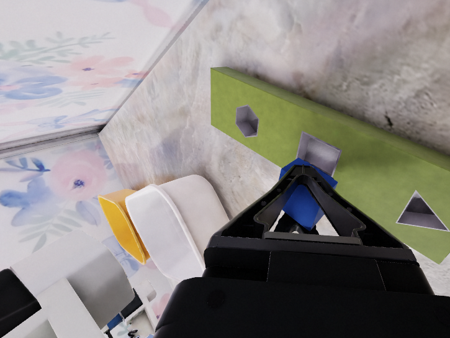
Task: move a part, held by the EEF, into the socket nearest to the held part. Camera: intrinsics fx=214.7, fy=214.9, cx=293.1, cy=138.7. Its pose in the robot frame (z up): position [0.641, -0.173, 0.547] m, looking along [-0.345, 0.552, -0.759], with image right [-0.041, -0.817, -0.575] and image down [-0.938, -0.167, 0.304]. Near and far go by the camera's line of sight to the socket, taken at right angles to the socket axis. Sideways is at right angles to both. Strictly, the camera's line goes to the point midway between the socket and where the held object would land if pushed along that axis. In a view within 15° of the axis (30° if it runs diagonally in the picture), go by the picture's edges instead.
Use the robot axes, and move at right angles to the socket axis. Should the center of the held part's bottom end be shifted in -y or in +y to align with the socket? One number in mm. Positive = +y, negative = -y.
+9.4
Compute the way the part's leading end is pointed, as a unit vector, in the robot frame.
[0.01, -0.02, -1.00]
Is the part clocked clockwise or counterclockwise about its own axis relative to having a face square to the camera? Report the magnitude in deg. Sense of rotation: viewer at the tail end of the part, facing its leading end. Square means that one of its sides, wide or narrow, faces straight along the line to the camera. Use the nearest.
counterclockwise, 21.0°
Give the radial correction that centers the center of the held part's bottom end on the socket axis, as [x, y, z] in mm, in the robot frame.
[9.6, 9.4, 0.0]
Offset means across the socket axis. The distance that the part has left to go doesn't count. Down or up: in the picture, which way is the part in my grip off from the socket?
down
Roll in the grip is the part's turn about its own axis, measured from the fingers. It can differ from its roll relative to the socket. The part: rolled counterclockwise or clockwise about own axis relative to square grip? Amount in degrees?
clockwise, 7.7°
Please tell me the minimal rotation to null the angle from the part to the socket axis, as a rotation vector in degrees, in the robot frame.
[1, 1, 0]
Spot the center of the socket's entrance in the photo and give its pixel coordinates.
[315, 159]
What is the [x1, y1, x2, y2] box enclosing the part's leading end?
[296, 159, 336, 206]
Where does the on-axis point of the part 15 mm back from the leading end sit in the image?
[303, 193]
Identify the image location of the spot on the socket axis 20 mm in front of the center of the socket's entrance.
[301, 169]
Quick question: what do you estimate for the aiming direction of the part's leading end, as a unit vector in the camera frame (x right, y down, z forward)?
[0.59, -0.31, 0.75]
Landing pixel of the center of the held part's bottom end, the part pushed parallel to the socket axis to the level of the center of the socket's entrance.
[326, 172]
